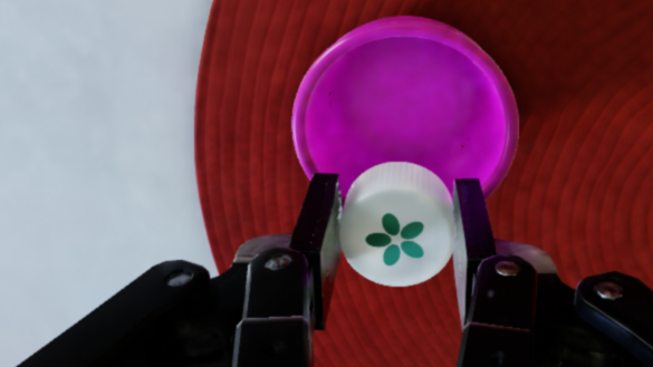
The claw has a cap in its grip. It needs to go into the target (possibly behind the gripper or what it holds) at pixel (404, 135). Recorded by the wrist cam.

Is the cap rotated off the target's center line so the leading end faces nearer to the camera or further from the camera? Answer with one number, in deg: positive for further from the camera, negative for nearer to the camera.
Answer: +3
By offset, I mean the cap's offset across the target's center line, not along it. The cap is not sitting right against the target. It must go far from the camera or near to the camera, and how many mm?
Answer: Near to the camera, by 21.6 mm.
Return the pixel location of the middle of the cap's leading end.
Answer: (398, 209)
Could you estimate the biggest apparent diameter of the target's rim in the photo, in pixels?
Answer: 204 px
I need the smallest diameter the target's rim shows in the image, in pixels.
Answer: 185 px
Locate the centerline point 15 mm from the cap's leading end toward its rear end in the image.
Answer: (397, 237)
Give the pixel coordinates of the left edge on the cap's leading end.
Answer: (344, 206)
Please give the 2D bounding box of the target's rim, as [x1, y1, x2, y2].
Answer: [303, 36, 507, 222]
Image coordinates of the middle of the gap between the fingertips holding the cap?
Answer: (398, 206)
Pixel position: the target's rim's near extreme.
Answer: (409, 36)
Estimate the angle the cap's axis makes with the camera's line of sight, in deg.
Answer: 29°
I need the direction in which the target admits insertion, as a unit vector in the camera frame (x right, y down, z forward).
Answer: [0.05, -0.45, 0.89]
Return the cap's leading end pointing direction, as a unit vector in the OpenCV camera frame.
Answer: [0.04, -0.40, 0.92]
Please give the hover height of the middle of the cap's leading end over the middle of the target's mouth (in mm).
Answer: 1.6 mm
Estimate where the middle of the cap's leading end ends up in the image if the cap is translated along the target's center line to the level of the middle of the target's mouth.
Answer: (398, 206)
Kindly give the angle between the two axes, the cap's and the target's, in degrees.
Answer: 3°
